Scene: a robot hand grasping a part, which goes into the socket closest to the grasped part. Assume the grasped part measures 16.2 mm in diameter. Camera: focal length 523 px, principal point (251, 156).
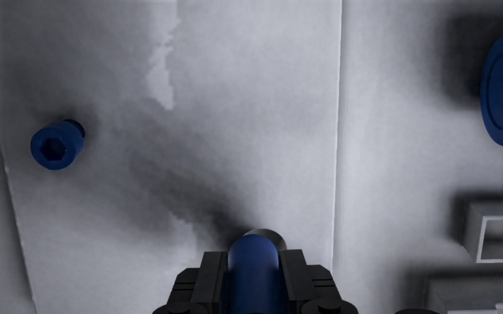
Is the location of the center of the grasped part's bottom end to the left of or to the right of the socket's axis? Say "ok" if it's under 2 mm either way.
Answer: Left
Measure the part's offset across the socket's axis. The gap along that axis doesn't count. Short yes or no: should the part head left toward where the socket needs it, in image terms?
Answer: No
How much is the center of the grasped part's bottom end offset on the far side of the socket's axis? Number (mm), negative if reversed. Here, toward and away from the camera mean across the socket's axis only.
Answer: 0
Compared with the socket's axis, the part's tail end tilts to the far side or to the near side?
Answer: Near side
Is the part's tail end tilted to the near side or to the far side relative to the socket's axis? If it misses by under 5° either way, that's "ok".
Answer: Near side
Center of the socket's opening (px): (261, 250)
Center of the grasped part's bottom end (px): (253, 256)
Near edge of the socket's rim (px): (261, 228)
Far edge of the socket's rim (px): (262, 272)
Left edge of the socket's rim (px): (236, 251)
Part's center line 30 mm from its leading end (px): (254, 302)
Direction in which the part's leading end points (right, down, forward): [-0.01, -0.25, 0.97]
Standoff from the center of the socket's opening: 3 mm
